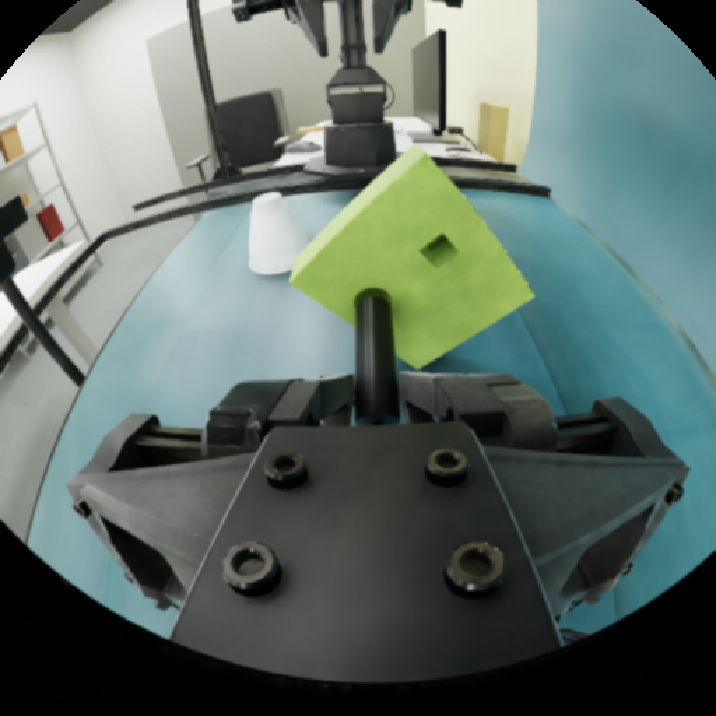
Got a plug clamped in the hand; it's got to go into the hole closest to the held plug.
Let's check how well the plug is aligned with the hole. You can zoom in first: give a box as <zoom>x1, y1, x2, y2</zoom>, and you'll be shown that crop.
<zoom>270, 240, 430, 400</zoom>
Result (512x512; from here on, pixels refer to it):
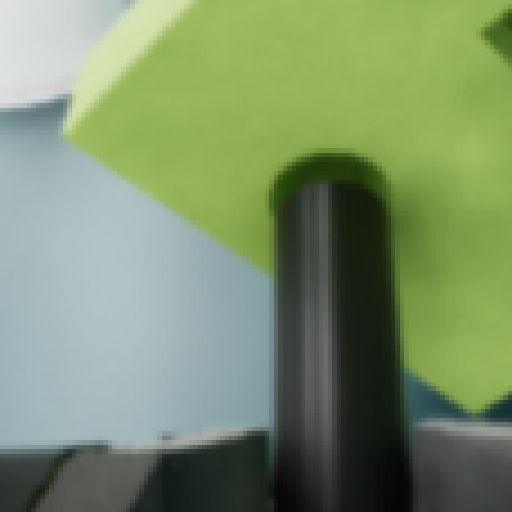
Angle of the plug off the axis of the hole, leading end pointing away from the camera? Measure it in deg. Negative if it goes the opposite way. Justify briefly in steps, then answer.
If it were straight, the plug would be seen about 40° from end-on
It's seen about 48° from end-on
Its rear end leans 48 - 40 = 8° further from the camera, so its leading end points nearer to the camera
Answer: -8
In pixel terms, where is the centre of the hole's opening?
(331, 201)
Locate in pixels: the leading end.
(332, 218)
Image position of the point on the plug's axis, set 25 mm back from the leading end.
(337, 327)
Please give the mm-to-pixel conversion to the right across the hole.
5.3
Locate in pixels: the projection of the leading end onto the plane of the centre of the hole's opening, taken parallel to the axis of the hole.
(331, 210)
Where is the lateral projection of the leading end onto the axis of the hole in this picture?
(331, 209)
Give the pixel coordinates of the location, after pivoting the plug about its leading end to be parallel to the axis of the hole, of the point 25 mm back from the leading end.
(338, 314)
